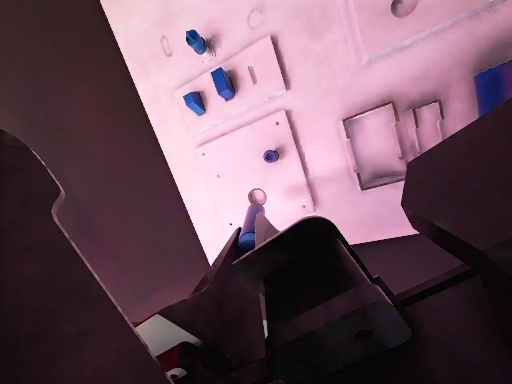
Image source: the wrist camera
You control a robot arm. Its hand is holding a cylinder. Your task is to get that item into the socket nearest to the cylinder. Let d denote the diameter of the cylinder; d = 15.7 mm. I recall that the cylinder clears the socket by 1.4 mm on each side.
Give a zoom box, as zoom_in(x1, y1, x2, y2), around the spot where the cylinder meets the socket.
zoom_in(190, 160, 290, 260)
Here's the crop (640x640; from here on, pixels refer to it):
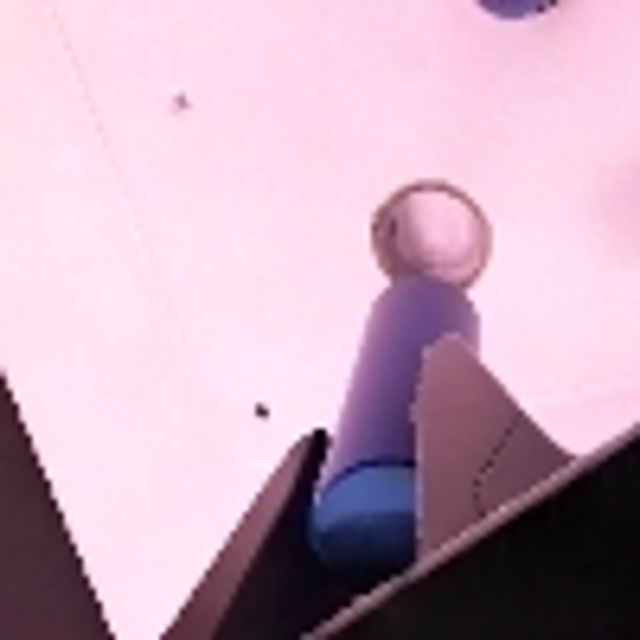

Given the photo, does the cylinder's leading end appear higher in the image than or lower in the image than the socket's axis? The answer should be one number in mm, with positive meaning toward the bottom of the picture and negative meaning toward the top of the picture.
-1.2

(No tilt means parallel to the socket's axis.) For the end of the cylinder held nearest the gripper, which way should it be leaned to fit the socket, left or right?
left

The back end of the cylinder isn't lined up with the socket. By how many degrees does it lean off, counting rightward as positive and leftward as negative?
+12°

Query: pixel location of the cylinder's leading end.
(423, 328)

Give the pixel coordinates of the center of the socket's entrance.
(431, 241)

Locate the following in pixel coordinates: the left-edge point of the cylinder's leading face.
(365, 327)

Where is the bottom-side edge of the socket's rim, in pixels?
(431, 291)

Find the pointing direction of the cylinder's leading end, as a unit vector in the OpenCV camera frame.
[0.06, -0.28, 0.96]

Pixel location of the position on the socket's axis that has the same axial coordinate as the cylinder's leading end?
(345, 329)

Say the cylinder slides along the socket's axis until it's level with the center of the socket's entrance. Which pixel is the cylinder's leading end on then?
(493, 239)

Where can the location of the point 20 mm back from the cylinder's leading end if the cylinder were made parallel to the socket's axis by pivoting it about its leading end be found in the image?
(379, 384)
